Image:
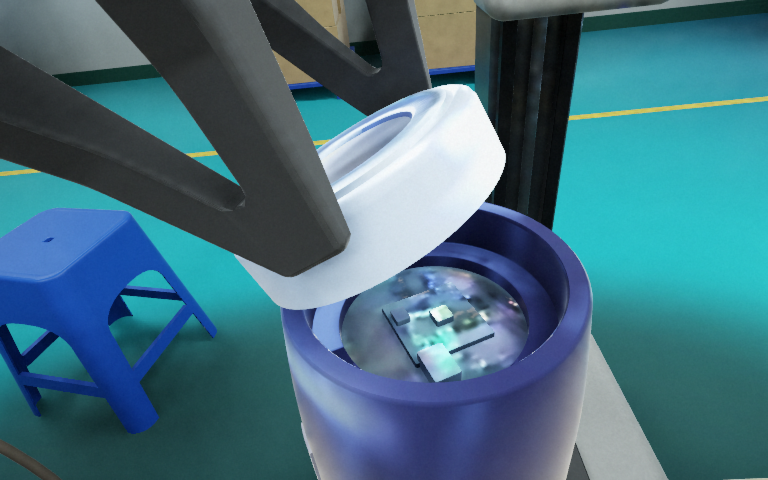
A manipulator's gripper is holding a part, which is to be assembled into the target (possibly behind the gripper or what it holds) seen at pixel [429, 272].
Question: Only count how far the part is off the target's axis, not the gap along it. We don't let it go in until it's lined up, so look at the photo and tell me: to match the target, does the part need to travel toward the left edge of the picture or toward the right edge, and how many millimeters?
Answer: Toward the right edge, 10.4 mm
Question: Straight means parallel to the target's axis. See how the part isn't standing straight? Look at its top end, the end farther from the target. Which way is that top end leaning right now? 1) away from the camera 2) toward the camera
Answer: 1
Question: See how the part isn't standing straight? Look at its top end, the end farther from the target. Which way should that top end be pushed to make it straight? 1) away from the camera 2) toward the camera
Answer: 2
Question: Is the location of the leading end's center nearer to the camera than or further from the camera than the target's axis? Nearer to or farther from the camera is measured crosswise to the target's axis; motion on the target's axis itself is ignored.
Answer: further
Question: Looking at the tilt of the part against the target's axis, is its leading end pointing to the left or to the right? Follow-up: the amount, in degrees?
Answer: 26 deg right
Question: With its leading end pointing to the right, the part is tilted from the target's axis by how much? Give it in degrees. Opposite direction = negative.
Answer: 26
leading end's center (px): (379, 213)
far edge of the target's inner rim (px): (419, 205)
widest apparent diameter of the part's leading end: 275 px
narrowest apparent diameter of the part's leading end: 95 px
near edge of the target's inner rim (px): (445, 381)
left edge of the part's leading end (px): (273, 272)
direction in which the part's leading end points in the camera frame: [0.52, 0.76, 0.38]
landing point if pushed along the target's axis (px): (386, 268)
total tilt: 27 deg
